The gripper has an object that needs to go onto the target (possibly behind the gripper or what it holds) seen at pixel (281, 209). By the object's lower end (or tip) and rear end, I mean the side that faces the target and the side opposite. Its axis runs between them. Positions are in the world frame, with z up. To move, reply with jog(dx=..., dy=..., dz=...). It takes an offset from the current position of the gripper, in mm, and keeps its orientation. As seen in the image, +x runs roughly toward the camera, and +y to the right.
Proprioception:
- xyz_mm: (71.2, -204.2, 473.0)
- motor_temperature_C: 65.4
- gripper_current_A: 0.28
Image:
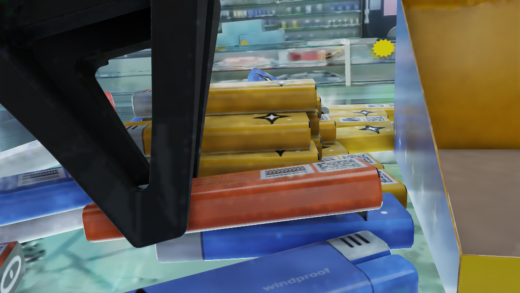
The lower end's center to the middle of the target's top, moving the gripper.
jog(dx=-15.8, dy=14.6, dz=-5.3)
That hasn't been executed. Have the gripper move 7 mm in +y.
jog(dx=0.0, dy=7.0, dz=0.0)
